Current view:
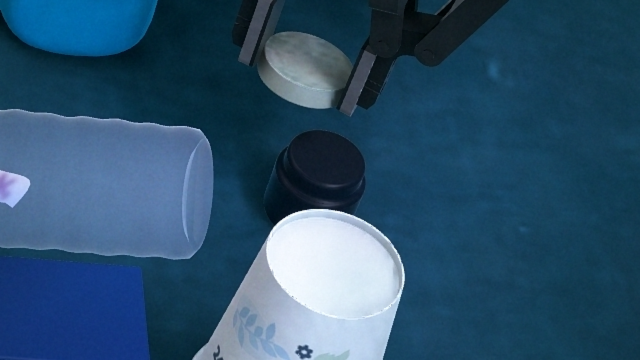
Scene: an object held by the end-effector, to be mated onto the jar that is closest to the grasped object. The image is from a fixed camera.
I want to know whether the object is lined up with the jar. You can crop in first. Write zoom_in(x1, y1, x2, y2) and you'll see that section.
zoom_in(170, 0, 410, 240)
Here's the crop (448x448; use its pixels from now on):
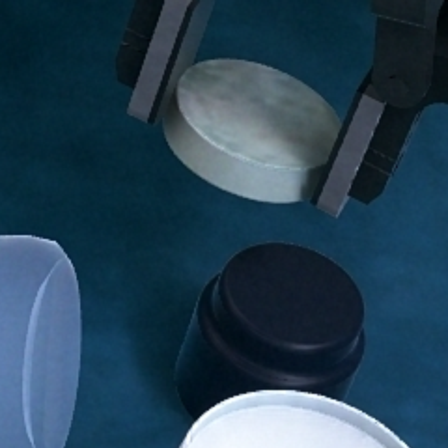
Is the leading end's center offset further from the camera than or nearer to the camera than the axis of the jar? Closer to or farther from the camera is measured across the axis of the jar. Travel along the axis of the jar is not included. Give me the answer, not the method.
Further
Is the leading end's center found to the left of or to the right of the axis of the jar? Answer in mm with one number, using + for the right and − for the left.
-22
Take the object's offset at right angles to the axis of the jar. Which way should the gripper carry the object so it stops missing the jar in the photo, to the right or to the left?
It should carry it to the right.
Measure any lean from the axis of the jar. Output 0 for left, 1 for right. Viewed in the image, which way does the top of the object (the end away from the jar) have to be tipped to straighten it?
0
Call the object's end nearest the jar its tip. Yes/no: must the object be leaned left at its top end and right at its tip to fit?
yes
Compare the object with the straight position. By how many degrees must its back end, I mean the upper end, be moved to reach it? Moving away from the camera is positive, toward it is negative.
-8.3°
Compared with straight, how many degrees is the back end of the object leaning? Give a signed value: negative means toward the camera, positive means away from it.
+8.3°
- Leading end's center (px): (246,148)
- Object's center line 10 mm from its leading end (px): (260,113)
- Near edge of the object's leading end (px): (228,194)
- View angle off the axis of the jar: 47.2°
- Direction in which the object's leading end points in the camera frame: [-0.32, 0.75, 0.58]
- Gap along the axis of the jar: 29 mm
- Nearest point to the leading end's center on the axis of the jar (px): (328,203)
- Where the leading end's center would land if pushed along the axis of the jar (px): (213,238)
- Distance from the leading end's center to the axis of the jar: 23 mm
